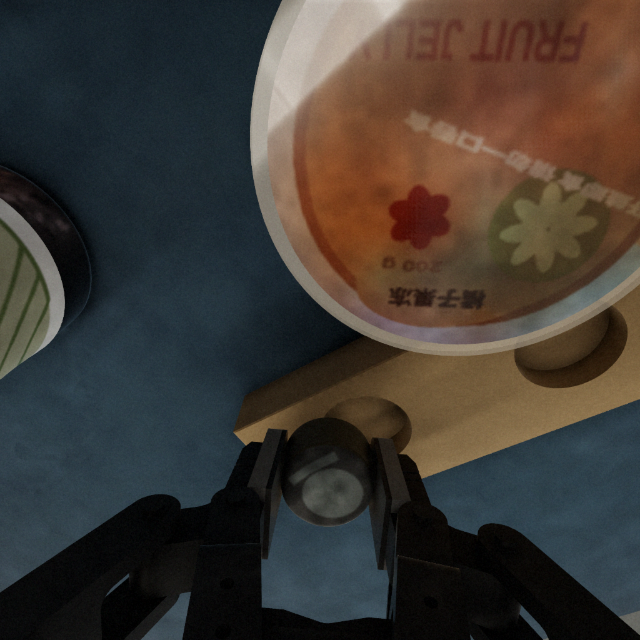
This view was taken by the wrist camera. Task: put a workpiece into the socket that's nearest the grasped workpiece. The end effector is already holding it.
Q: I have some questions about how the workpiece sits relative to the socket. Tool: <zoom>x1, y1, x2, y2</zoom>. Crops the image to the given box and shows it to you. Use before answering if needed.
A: <zoom>200, 310, 450, 560</zoom>
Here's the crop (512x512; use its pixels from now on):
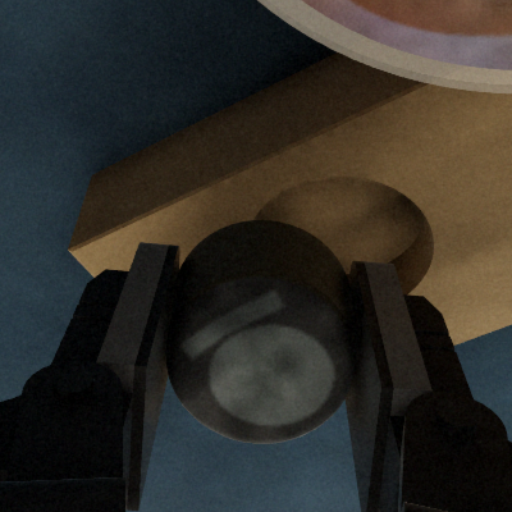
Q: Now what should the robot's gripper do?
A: Swing the workpiece's rear end 16.9 degrees away from the camera, pivoting on its leading end. Shift the workpiece 13.9 mm right and 1.5 mm away from the camera. Then guide it straight in.
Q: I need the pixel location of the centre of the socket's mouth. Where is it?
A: (339, 249)
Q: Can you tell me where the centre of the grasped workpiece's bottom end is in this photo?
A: (262, 302)
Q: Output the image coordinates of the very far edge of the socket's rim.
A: (337, 315)
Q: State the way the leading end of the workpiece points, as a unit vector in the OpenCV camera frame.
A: [0.04, -0.21, 0.98]
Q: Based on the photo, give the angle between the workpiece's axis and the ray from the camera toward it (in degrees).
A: 30.2 degrees
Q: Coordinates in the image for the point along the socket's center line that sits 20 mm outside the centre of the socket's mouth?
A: (344, 335)
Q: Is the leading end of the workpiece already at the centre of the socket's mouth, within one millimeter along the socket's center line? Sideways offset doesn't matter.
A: no
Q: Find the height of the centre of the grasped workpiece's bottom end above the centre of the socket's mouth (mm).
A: 14.5 mm
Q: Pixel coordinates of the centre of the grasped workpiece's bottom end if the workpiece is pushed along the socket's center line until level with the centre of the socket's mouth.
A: (265, 242)
